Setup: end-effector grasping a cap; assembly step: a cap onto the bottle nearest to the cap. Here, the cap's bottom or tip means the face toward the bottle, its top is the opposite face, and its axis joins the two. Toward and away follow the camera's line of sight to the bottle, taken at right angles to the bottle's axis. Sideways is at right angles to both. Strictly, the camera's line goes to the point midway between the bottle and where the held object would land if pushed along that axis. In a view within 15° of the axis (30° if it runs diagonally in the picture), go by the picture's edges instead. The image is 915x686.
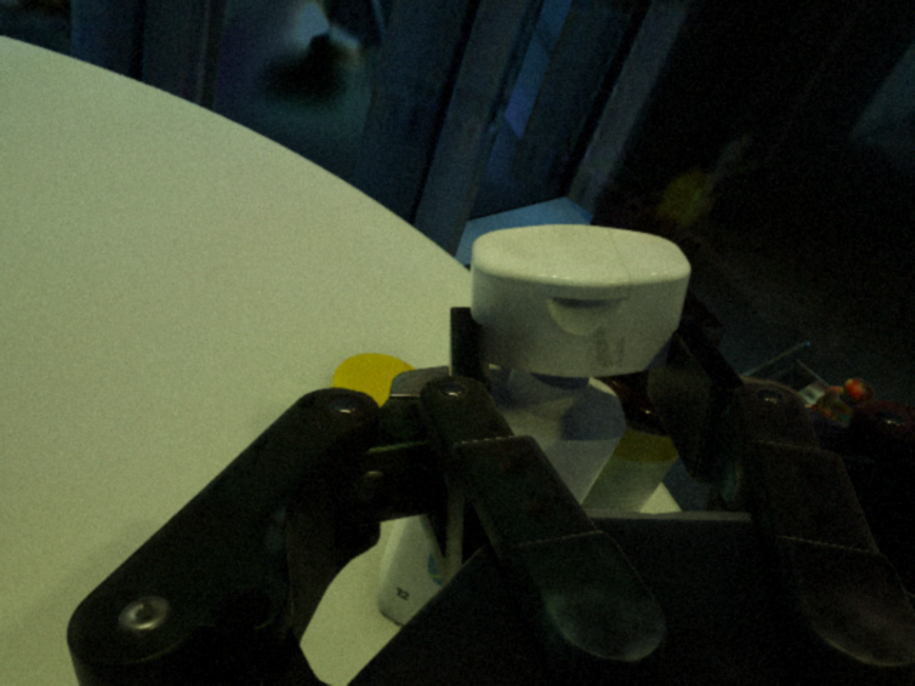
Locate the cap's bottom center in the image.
x=568, y=341
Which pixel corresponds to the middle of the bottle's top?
x=555, y=363
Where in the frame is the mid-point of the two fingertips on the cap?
x=564, y=347
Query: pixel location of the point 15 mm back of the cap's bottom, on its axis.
x=575, y=283
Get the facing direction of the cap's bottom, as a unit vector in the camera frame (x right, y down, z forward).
[-0.03, 0.85, 0.52]
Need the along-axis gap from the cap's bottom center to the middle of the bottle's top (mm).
9.3 mm
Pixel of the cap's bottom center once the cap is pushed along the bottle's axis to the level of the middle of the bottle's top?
x=554, y=371
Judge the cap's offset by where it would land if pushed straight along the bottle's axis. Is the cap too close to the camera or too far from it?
Too close
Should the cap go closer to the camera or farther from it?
Farther
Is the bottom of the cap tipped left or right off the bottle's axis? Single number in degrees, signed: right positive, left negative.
15.9
